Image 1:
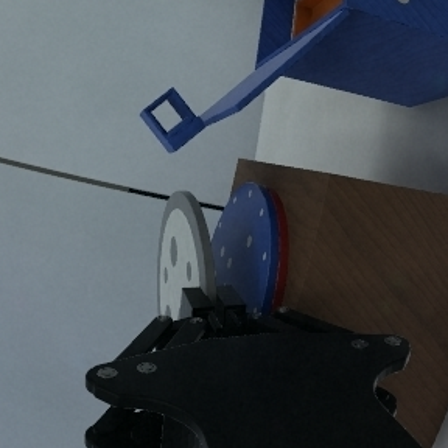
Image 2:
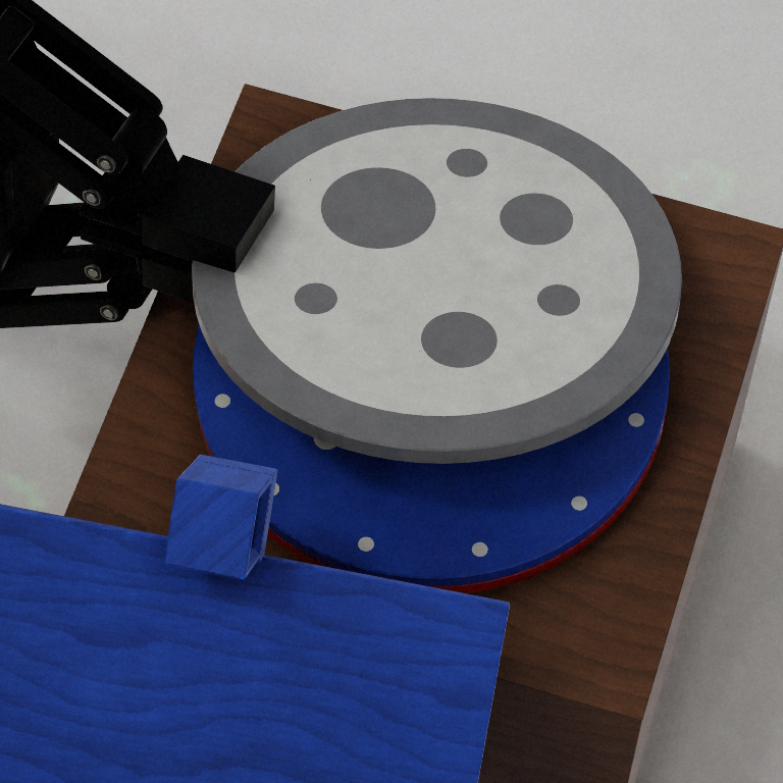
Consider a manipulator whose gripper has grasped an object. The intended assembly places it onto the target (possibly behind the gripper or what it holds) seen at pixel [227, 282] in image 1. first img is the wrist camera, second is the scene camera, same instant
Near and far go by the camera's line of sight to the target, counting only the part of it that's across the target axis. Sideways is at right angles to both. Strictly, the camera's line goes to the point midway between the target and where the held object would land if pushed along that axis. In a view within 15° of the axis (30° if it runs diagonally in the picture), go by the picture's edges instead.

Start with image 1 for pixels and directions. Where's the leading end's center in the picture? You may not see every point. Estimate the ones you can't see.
(185, 293)
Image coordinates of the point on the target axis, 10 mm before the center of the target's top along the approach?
(206, 279)
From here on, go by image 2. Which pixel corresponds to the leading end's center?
(436, 278)
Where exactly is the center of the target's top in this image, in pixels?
(431, 362)
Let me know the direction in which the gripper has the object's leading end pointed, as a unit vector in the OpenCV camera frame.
[-0.01, 0.66, 0.75]
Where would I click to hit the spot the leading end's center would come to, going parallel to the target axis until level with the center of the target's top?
(434, 326)
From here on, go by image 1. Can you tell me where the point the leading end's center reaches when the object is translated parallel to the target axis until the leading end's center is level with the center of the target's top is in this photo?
(224, 299)
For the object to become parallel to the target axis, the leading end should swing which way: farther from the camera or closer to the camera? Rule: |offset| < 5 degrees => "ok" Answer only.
ok
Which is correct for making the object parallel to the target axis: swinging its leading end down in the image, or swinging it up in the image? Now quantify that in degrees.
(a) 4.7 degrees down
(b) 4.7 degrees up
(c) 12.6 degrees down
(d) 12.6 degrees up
c
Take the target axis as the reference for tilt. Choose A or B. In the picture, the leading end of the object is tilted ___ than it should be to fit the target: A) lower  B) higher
B
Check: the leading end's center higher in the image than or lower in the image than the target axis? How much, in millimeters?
8 mm lower
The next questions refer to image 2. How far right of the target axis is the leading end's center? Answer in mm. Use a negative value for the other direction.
0
